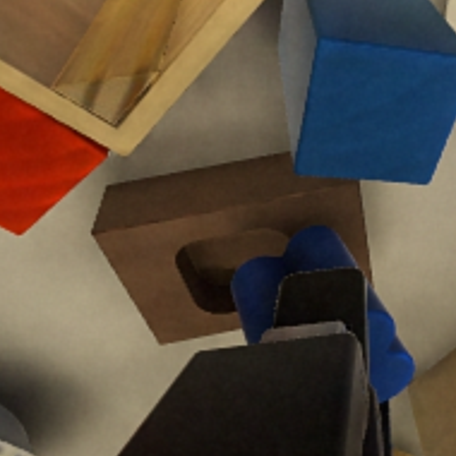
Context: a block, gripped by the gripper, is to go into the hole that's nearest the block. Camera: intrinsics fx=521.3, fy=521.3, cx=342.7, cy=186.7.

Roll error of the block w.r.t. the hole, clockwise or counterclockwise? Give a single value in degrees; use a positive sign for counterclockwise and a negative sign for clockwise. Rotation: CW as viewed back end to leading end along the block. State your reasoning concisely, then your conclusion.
Across its leading end, its midline runs from (247, 315) to (348, 255)
Matched to the hole, that would run from (242, 306) to (351, 263)
So it's rolled about 12° counterclockwise
Answer: 12
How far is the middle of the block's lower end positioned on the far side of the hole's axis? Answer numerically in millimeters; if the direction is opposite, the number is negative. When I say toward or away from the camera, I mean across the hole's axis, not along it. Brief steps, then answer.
Leading end at (298, 284), hole at (241, 274)
Gap along the axis ≈ 11.2 mm
Pushed straight in, it lands at (295, 258)
Its miss has a component of 11.7 px toward the camera
Scale that way ≈ 2.07 px/mm
Offset = 11.7 / 2.07 = 5.7 mm
Answer: -5.7
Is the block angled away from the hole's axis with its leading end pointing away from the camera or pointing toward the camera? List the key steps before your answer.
Leading end at (298, 284)
10 mm back along its center line: (308, 304)
If it were straight, that would be at (300, 310)
The difference has a component of 4.2 px toward the camera
At about 2.13 px/mm, that's 4.2 / 2.13 = 2.0 mm
Its back end leans asin(2.0 / 10) = 12° that way, so its leading end points away from the camera
Answer: away
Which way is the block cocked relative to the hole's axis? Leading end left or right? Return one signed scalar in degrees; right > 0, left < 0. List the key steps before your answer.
Leading end at (298, 284)
10 mm back along its center line: (308, 304)
If it were straight, that would be at (300, 310)
The difference has a component of 7.5 px right
At about 3.34 px/mm, that's 7.5 / 3.34 = 2.2 mm
Its back end leans asin(2.2 / 10) = 13° that way, so its leading end points left
Answer: -13
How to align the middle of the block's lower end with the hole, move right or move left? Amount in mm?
left, 18.0 mm
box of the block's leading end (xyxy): [218, 213, 366, 349]
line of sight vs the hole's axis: 48 deg
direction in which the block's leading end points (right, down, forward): [-0.37, -0.43, 0.82]
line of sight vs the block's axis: 41 deg
